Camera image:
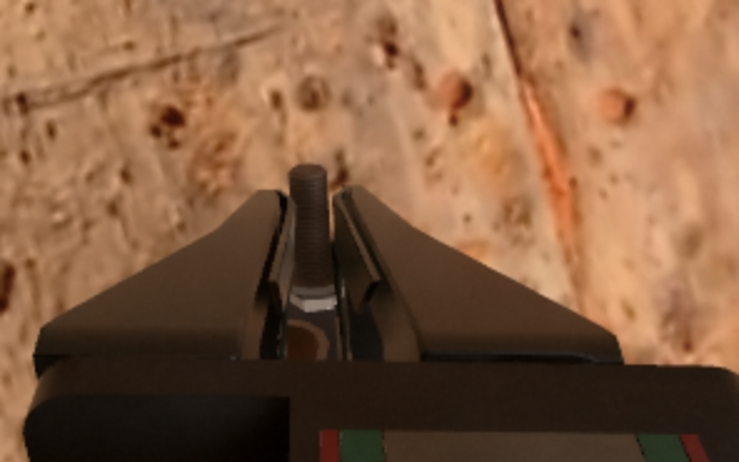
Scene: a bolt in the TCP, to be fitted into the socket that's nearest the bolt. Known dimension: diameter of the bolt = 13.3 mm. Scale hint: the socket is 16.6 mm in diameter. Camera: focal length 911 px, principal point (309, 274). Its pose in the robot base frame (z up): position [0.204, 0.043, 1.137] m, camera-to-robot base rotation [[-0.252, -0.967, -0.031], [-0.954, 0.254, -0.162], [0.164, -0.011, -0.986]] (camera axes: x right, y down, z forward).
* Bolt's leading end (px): (316, 301)
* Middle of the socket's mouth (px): (276, 350)
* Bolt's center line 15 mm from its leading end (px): (311, 228)
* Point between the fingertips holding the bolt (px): (314, 227)
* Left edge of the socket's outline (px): (233, 358)
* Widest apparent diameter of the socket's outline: 86 px
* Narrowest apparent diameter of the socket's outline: 52 px
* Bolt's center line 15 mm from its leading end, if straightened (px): (306, 233)
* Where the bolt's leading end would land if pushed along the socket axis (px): (321, 334)

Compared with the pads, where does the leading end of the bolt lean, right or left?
Right

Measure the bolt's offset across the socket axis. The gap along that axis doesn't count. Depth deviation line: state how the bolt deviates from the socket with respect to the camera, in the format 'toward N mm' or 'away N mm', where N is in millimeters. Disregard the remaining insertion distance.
away 3 mm

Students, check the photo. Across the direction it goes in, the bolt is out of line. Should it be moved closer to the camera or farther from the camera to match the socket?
Closer

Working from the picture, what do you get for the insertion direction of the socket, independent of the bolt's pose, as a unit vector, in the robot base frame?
[-0.85, 0.00, -0.52]

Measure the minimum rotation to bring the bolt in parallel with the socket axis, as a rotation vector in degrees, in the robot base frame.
[-3, -6, 5]

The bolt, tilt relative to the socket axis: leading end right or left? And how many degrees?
Left, 4°

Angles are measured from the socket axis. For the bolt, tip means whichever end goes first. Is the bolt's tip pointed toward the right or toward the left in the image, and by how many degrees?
Toward the left, 4°

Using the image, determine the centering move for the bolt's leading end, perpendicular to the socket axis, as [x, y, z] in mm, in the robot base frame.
[-0.6, 9.4, 1.0]

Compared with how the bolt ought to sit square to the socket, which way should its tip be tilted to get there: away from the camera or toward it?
Away from the camera

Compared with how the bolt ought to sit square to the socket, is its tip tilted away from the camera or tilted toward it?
Toward it
